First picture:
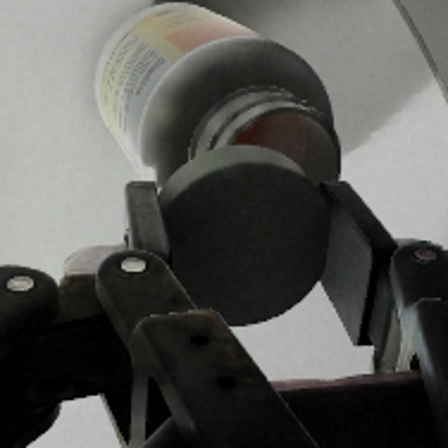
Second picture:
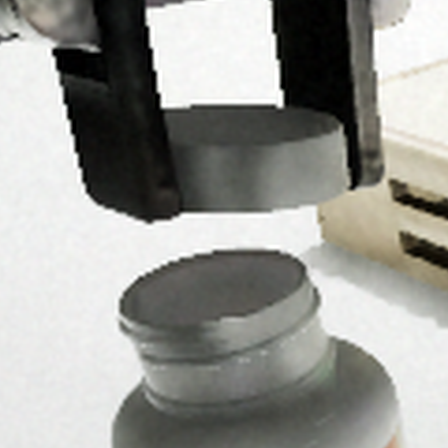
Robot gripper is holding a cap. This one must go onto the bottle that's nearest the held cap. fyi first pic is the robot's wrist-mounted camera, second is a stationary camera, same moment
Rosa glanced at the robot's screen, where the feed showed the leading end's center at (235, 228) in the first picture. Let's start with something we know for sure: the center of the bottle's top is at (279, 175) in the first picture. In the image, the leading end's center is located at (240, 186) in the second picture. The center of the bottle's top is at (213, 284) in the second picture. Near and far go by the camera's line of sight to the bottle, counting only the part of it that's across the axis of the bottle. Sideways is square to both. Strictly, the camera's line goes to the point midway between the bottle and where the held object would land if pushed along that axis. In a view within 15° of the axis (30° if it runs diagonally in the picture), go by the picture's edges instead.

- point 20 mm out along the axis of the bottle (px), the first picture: (314, 207)
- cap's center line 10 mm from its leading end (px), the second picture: (231, 129)
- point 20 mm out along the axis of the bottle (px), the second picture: (176, 173)
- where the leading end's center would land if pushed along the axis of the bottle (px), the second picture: (258, 247)
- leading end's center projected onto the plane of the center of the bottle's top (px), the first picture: (219, 208)
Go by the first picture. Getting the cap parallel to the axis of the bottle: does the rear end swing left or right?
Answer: right
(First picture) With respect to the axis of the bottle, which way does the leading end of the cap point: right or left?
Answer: right
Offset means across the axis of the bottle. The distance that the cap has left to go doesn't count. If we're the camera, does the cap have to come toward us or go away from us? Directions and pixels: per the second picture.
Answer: toward us
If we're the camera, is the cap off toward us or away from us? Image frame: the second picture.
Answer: away from us
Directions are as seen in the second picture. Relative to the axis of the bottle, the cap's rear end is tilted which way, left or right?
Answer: right
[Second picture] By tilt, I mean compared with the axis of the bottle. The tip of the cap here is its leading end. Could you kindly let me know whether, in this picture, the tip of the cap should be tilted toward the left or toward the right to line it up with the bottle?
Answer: The tip should be tilted toward the right.
